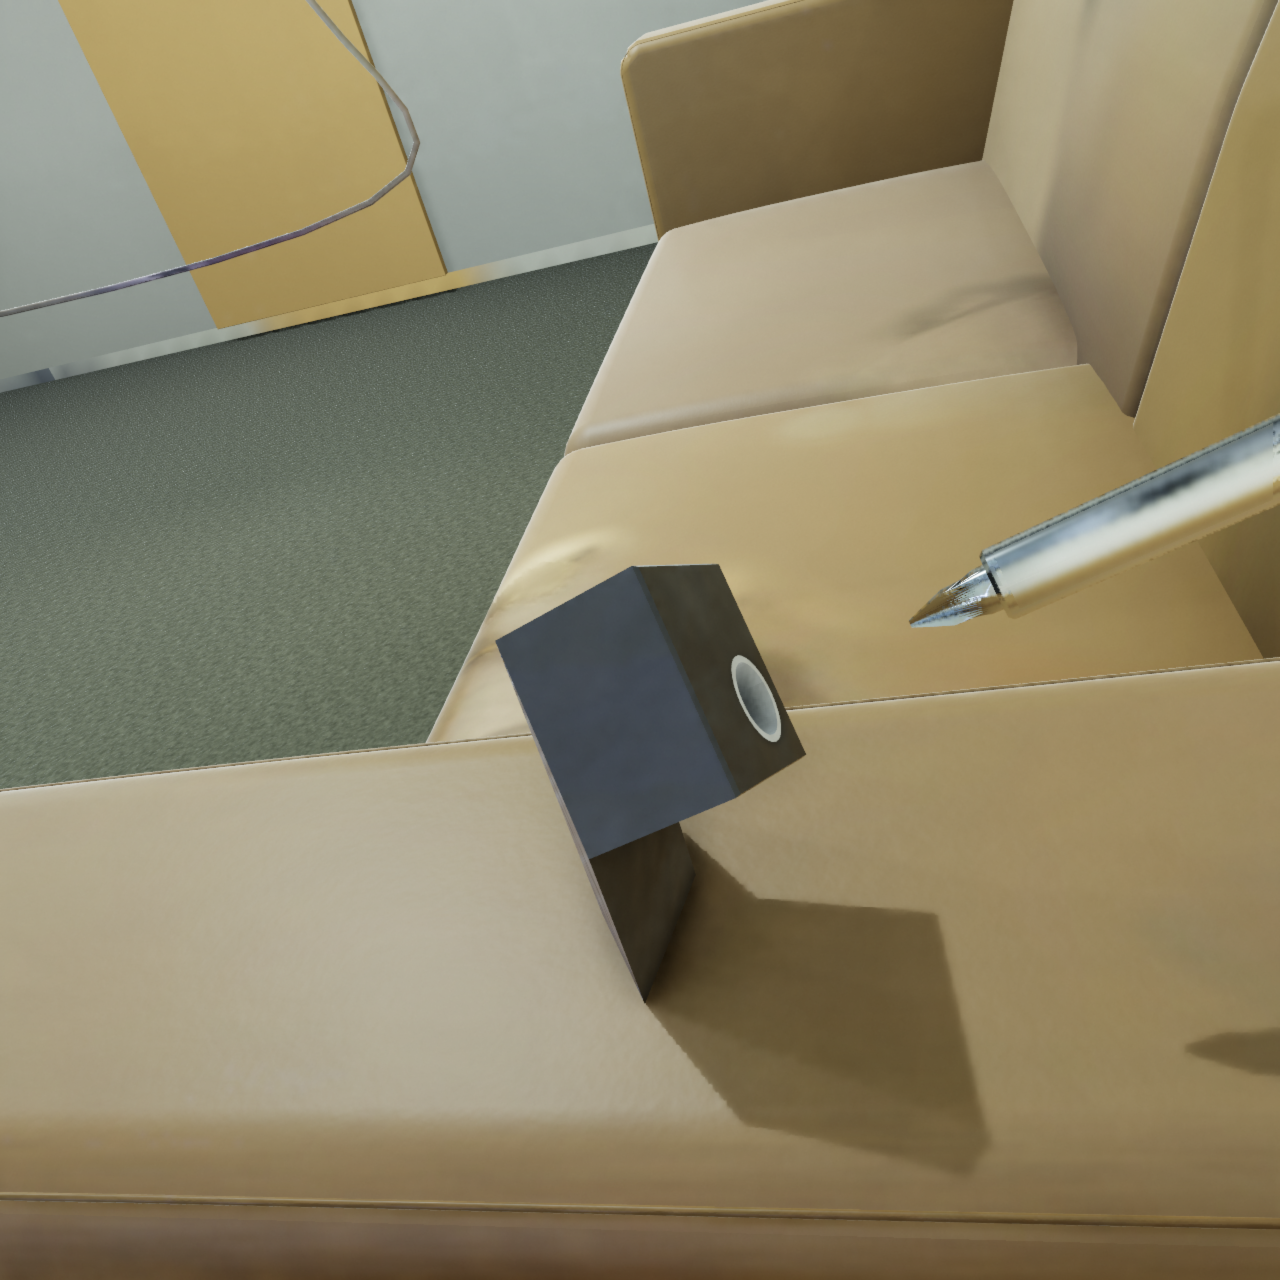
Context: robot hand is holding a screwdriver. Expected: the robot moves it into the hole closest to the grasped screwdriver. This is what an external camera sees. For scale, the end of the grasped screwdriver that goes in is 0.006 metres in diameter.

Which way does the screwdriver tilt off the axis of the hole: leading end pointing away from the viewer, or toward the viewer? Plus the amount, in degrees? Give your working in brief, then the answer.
If it were straight, the screwdriver would be seen about 79° from end-on
It's seen about 84° from end-on
Its tail end leans 84 - 79 = 5° away from the viewer, so its leading end points toward the viewer
Final answer: 5° toward
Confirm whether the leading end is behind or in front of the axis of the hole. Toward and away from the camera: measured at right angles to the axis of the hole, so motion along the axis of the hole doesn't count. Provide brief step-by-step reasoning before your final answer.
Leading end at (910,623), hole at (756,698)
Gap along the axis ≈ 24.4 mm
Pushed straight in, it lands at (745,699)
Its miss has a component of 10.8 px toward the viewer
Scale that way ≈ 2.55 px/mm
Offset = 10.8 / 2.55 = 4.2 mm
Final answer: In front
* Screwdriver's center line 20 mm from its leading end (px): (1065,554)
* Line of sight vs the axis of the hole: 70°
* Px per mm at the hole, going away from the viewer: 2.5
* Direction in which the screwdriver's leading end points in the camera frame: [-0.85, 0.41, 0.33]
